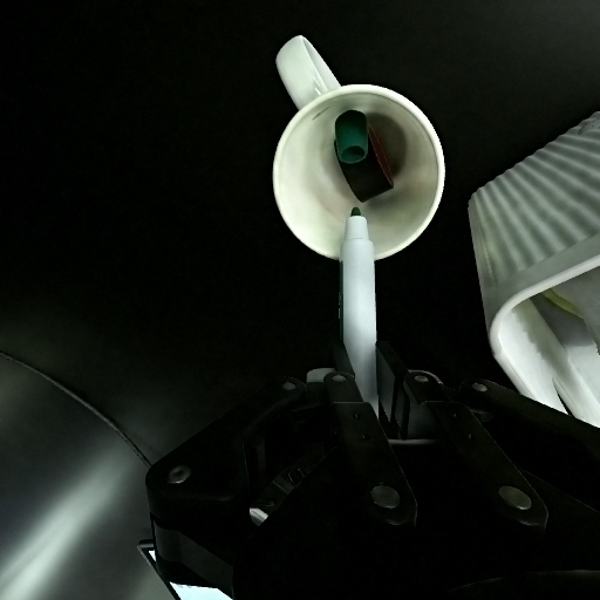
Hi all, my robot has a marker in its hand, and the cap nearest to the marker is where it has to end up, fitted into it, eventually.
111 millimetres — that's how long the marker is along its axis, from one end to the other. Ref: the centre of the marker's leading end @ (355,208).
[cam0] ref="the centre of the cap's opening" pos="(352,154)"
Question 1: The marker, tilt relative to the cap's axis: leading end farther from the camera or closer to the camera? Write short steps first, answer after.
Leading end at (355,208)
50 mm back along its center line: (357,298)
If it were straight, that would be at (358,296)
The difference has a component of 1.9 px farther from the camera
At about 0.57 px/mm, that's 1.9 / 0.57 = 3.3 mm
Its rear end leans asin(3.3 / 50) = 4° that way, so its leading end points closer to the camera
Answer: closer

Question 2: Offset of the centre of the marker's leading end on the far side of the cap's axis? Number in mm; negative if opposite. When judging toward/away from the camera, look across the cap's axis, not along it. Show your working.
Leading end at (355,208), cap at (352,154)
Gap along the axis ≈ 35.1 mm
Pushed straight in, it lands at (353,153)
Its miss has a component of 1.0 px closer to the camera
Scale that way ≈ 1.2 px/mm
Offset = 1.0 / 1.2 = 0.8 mm
Answer: -0.8

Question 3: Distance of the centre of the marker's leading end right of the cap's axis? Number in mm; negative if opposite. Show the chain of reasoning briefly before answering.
Leading end at (355,208), cap at (352,154)
Gap along the axis ≈ 35.1 mm
Pushed straight in, it lands at (353,153)
Its miss has a component of 1.2 px right
Scale that way ≈ 1.78 px/mm
Offset = 1.2 / 1.78 = 0.7 mm
Answer: +0.7
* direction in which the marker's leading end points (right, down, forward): [0.02, -0.98, 0.22]
